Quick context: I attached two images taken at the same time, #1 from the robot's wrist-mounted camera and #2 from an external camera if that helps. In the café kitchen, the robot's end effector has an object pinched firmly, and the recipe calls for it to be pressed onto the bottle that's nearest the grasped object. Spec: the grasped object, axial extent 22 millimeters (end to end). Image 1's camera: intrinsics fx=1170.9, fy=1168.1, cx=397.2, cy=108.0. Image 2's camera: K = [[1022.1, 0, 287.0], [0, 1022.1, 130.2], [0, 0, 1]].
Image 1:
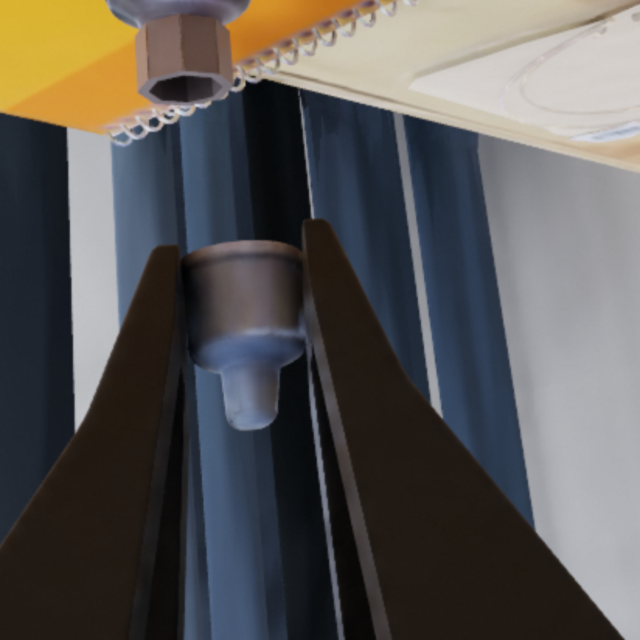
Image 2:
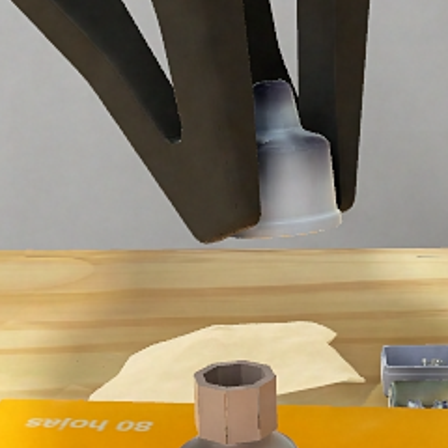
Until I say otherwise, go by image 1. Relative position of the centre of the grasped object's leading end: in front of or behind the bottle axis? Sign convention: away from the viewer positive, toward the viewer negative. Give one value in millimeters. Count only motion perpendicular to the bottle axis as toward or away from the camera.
6.5
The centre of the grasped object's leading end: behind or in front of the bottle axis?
behind
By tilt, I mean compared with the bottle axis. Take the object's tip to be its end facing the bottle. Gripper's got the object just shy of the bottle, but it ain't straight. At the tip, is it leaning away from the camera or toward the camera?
Away
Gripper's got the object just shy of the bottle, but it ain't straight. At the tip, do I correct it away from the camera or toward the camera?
Toward
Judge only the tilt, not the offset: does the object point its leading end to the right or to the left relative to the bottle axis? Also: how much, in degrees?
right, 1 degree
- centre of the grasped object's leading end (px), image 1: (240, 262)
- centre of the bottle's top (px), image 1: (185, 89)
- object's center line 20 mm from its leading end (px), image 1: (251, 410)
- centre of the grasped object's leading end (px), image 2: (285, 229)
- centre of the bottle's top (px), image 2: (234, 375)
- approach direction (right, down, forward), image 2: [0.03, 0.99, 0.13]
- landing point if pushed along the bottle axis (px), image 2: (289, 378)
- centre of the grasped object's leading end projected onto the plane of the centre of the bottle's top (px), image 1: (228, 103)
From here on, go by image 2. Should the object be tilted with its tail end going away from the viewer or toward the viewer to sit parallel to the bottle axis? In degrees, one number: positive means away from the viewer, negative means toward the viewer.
-6
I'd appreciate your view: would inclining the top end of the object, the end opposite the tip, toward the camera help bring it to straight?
Yes
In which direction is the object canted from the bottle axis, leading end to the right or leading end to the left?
right
